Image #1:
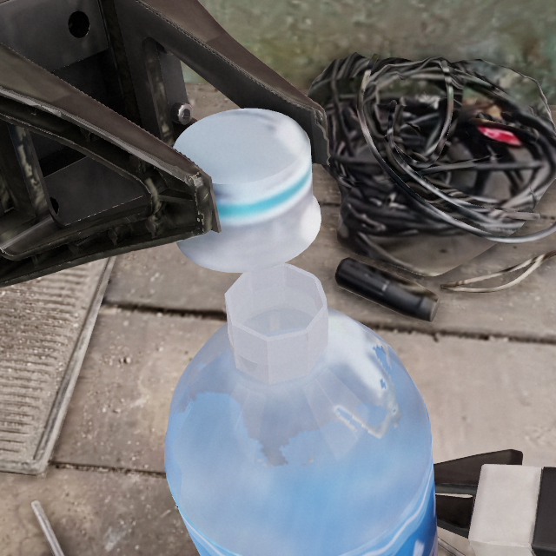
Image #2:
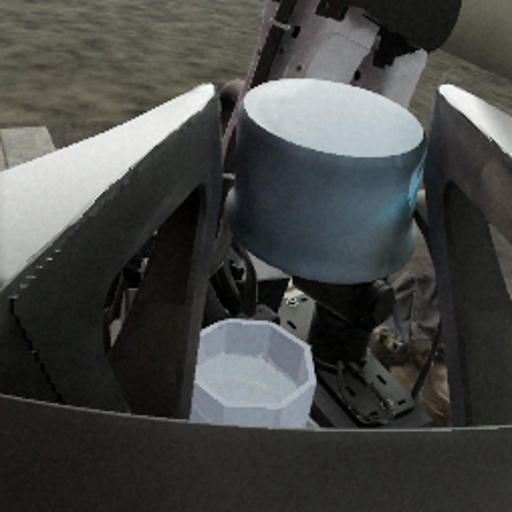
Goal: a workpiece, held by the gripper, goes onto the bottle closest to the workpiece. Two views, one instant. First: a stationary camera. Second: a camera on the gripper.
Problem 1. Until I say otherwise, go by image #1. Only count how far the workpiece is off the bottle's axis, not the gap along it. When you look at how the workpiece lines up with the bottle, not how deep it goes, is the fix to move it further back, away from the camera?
Yes
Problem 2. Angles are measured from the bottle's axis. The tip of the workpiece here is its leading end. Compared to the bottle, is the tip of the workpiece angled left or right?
Right.
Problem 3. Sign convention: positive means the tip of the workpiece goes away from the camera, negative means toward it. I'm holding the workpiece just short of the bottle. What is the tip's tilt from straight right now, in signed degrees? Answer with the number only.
-5
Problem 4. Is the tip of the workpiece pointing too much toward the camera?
Yes
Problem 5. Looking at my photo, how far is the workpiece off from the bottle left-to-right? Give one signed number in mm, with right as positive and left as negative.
-6.0 mm
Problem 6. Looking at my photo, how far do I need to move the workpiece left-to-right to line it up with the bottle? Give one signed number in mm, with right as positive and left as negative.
+6.0 mm
